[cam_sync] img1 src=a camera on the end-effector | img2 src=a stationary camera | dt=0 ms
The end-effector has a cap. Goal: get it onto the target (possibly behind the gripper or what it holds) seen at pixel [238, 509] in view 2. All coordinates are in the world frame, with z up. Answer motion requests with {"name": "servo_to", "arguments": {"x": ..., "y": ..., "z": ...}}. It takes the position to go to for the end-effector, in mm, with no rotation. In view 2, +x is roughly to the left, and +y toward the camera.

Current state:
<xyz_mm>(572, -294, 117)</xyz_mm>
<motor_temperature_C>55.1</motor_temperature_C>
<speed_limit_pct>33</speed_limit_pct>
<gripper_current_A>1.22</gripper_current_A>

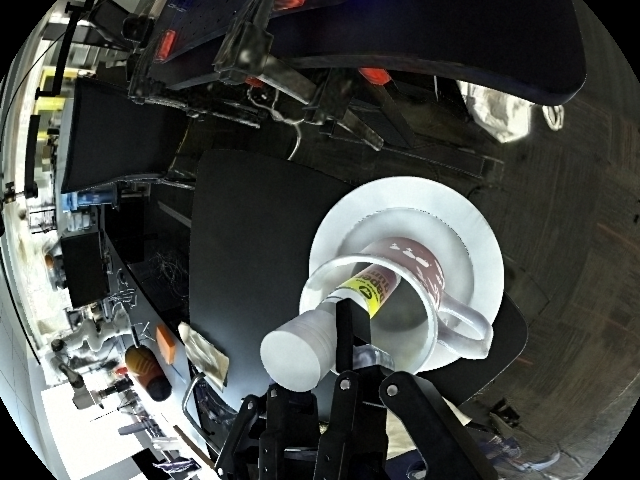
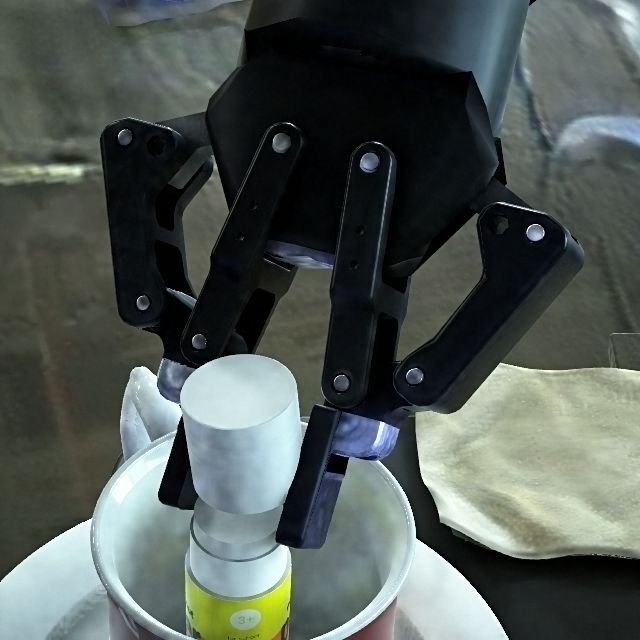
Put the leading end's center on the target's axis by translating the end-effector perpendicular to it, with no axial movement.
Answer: {"name": "servo_to", "arguments": {"x": 575, "y": -293, "z": 117}}

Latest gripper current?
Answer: 1.22 A
